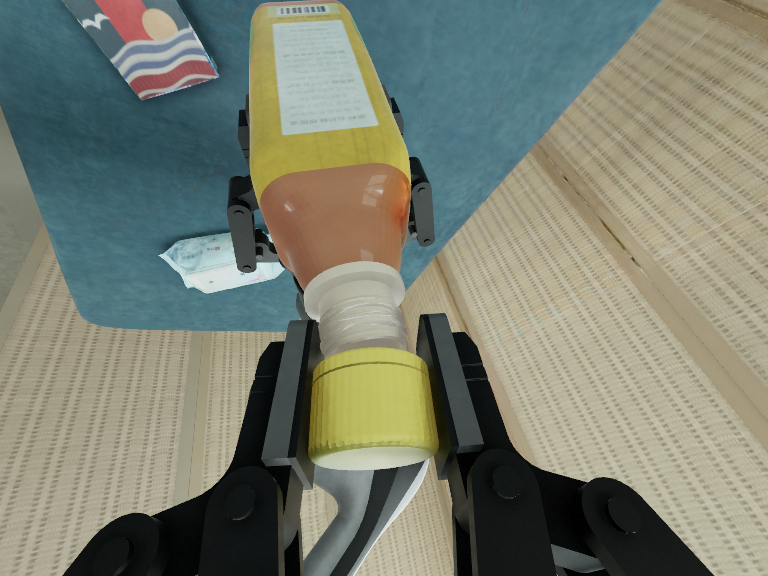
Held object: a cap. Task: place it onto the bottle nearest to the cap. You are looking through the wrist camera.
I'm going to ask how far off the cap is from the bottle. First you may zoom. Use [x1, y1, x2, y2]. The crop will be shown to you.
[250, 310, 450, 510]
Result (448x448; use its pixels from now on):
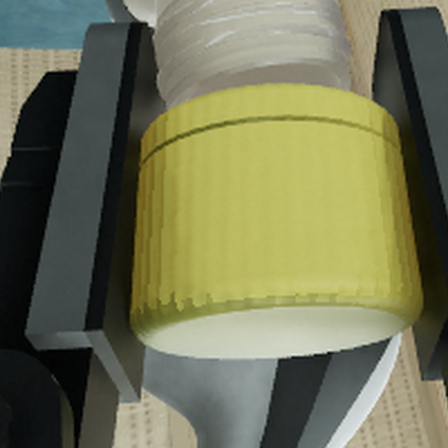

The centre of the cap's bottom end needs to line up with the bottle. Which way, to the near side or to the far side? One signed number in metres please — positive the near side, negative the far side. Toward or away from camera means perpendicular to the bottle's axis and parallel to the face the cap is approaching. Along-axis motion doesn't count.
-0.006

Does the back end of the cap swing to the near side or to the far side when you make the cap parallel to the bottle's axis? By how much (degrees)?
Far side, 5°
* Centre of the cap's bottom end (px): (270, 140)
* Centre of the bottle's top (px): (261, 100)
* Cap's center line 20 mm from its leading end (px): (278, 320)
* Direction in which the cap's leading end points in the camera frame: [-0.07, -0.79, 0.61]

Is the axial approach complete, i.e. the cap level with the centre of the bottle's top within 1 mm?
No
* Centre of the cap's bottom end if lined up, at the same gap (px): (272, 154)
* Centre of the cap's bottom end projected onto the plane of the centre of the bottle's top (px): (259, 83)
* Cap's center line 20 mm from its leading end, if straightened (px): (306, 318)
